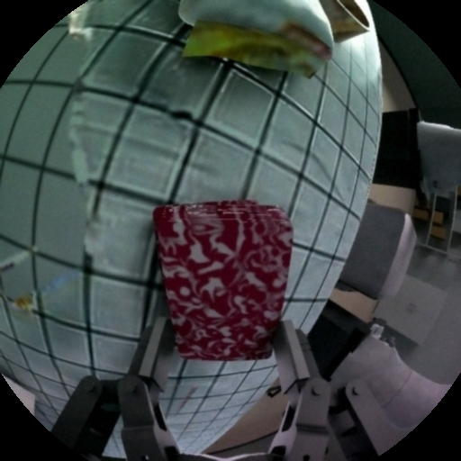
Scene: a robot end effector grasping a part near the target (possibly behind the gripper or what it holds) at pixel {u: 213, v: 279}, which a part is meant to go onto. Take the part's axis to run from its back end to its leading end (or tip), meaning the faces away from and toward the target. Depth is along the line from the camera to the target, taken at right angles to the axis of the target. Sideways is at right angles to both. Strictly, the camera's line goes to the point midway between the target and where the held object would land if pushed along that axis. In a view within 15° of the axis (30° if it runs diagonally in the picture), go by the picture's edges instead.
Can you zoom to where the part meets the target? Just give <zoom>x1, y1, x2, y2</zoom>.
<zoom>120, 170, 390, 440</zoom>
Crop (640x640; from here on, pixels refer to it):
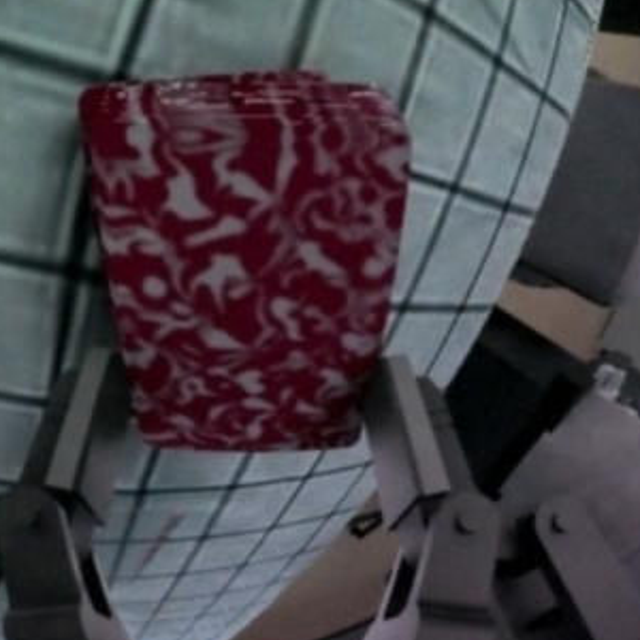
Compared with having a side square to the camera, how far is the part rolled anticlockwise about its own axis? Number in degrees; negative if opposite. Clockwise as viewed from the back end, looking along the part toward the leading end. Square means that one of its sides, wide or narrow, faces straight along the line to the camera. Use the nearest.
2
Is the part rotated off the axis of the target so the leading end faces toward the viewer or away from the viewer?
Away
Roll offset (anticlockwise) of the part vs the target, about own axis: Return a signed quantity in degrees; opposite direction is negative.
-2
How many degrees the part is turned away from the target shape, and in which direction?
2° clockwise
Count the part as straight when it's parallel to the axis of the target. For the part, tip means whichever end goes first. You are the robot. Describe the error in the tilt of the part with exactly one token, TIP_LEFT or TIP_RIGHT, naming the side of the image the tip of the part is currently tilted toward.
TIP_RIGHT
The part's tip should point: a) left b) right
a
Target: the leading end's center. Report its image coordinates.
(244, 288)
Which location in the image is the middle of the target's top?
(222, 257)
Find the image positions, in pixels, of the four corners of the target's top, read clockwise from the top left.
(74, 87), (330, 66), (320, 356), (136, 406)
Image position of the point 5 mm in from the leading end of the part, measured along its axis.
(244, 300)
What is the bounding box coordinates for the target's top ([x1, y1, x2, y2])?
[74, 66, 330, 406]
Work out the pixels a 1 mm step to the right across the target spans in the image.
4.1
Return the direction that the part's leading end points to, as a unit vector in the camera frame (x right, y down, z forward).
[-0.03, -0.24, 0.97]
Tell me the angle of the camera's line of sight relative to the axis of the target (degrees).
34°
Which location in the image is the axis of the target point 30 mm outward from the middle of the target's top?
(272, 329)
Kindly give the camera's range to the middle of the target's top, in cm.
10.9 cm
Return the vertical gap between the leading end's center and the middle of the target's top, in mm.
14.1 mm
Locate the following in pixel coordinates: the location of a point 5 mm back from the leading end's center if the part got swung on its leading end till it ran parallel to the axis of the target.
(253, 300)
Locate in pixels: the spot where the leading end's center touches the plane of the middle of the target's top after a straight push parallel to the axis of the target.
(224, 258)
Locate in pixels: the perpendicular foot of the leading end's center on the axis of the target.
(243, 287)
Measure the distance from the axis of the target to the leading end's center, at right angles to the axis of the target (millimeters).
0.5 mm
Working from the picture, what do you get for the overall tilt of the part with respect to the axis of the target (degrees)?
21°
